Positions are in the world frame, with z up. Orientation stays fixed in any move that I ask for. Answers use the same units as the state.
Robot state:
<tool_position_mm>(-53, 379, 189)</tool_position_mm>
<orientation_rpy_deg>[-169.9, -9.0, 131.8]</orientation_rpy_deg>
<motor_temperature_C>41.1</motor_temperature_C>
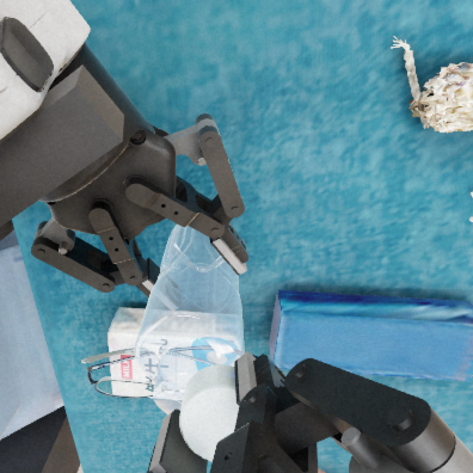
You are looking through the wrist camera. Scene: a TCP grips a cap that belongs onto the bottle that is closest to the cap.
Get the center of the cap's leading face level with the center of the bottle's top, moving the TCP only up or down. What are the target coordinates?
(-53, 379, 183)
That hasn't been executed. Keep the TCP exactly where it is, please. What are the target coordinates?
(-53, 379, 189)
